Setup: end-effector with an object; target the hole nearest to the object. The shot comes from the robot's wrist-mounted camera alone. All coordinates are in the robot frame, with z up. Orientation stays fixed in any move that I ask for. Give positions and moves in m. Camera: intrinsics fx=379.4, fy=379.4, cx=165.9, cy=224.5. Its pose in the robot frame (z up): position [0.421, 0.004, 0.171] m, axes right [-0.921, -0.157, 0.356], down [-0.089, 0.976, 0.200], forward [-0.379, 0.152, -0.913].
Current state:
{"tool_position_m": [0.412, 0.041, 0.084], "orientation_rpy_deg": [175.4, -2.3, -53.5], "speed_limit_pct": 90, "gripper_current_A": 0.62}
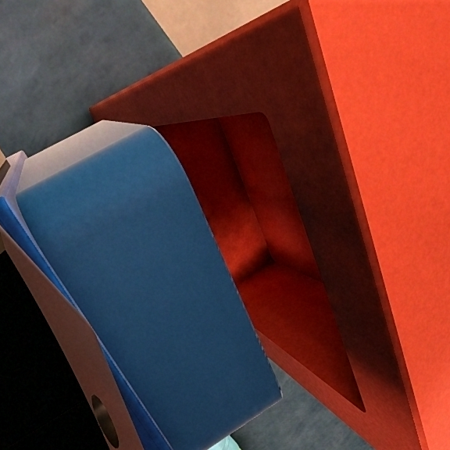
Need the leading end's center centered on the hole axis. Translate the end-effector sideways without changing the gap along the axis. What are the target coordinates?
[0.407, 0.048, 0.083]
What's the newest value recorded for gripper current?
0.62 A
